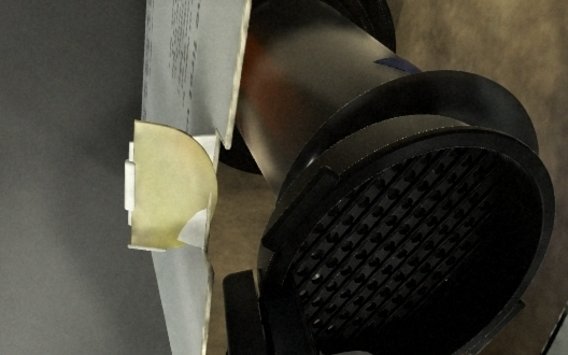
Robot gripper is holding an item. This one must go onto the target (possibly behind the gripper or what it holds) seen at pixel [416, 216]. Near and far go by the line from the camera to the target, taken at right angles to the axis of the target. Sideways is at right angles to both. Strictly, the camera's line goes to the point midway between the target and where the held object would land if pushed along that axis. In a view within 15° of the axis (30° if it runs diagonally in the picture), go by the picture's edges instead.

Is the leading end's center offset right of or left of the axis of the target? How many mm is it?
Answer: 10 mm left
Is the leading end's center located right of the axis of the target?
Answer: No
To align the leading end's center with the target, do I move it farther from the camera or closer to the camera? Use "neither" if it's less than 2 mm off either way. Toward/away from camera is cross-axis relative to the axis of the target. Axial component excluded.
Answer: Farther
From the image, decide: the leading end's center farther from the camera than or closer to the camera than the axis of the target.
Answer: Closer
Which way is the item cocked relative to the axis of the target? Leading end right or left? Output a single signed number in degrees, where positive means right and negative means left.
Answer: 0
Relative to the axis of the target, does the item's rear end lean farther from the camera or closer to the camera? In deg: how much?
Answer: 1 degree farther
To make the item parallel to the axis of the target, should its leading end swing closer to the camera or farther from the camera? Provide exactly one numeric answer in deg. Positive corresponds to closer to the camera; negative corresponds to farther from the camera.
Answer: -1
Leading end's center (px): (383, 239)
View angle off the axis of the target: 43 degrees
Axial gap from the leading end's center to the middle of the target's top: 20 mm
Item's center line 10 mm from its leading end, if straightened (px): (401, 264)
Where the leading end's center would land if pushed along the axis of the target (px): (352, 199)
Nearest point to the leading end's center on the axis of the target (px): (451, 256)
